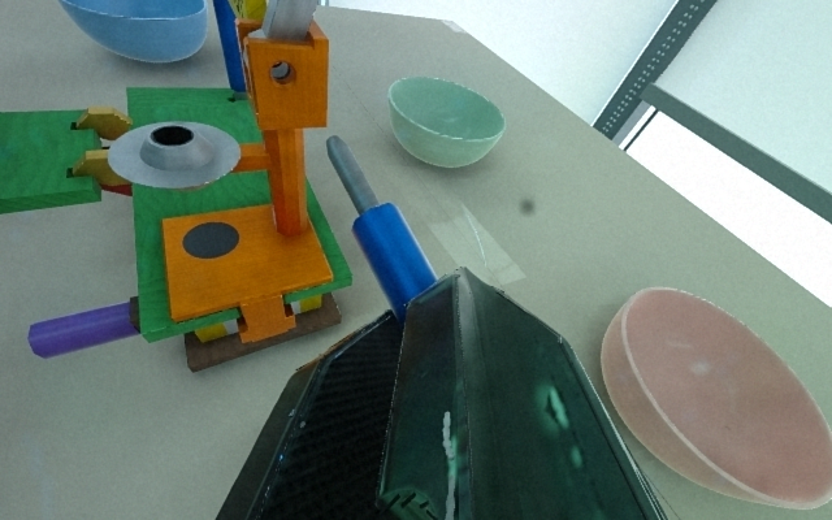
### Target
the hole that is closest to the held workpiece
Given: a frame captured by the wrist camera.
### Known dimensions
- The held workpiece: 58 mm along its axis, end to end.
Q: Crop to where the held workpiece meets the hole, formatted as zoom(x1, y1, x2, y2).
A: zoom(160, 0, 420, 260)
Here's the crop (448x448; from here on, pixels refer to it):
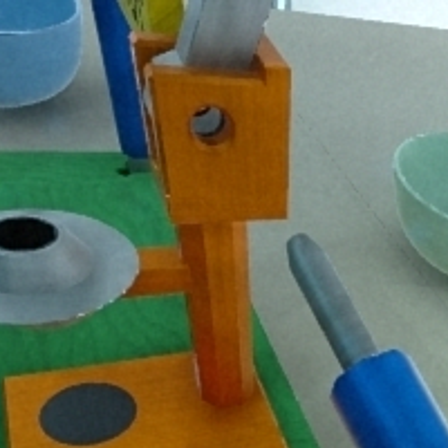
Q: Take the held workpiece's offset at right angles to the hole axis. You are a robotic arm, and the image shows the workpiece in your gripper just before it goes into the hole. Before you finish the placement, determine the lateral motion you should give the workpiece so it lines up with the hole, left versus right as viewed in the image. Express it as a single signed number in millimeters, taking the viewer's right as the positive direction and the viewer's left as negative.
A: -3.5 mm
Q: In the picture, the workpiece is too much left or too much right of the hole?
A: Too much right
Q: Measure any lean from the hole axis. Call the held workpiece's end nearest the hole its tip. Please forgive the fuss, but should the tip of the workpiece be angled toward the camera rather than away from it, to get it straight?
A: No
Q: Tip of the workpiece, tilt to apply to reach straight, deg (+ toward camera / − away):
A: -16°
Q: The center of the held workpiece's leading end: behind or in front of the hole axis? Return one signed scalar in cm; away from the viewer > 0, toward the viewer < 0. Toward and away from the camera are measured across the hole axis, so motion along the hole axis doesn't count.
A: 0.20
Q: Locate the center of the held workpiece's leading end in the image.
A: [297, 240]
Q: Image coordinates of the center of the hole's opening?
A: [211, 128]
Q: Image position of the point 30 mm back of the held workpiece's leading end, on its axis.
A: [387, 408]
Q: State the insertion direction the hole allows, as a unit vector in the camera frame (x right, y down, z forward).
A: [-0.45, -0.76, 0.47]
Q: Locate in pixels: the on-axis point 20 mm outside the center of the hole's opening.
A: [244, 190]
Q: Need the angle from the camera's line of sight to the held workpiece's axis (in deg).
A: 54°
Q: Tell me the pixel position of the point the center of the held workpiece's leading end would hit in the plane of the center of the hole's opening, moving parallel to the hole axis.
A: [235, 130]
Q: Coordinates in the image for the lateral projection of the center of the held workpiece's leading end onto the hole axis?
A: [270, 241]
